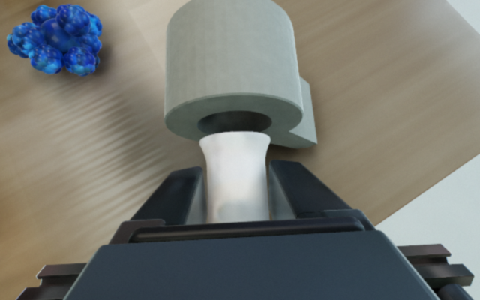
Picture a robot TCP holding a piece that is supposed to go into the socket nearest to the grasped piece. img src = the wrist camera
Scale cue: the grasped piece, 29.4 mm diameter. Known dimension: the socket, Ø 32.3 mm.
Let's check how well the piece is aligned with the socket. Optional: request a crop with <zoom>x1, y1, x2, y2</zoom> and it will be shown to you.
<zoom>130, 40, 310, 220</zoom>
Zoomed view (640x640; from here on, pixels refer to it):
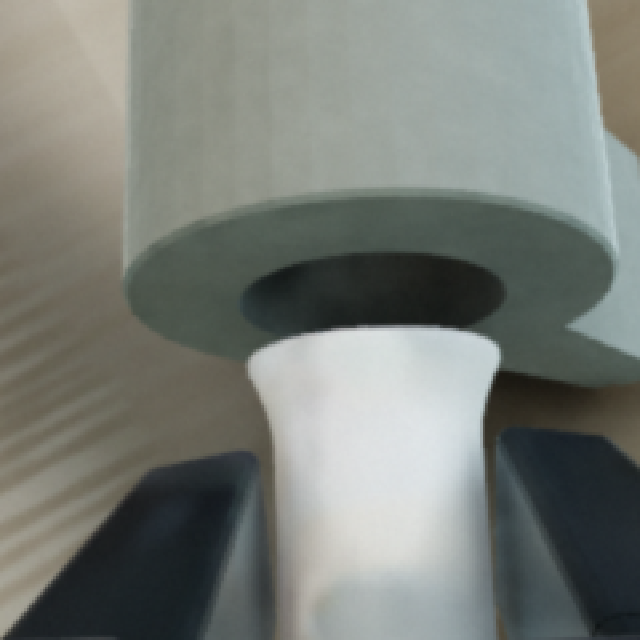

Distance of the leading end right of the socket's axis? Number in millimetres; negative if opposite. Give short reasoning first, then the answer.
Leading end at (373,357), socket at (373,305)
Gap along the axis ≈ 7.2 mm
Pushed straight in, it lands at (370,300)
Its miss has a component of 2.1 px left
Scale that way ≈ 8.28 px/mm
Offset = 2.1 / 8.28 = 0.3 mm
Answer: -0.3

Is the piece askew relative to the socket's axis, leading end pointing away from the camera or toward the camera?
toward
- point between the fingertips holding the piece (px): (384,553)
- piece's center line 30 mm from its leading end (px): (387,619)
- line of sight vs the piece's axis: 77 degrees
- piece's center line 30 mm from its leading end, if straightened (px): (387,620)
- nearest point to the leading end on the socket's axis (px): (376,361)
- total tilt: 4 degrees
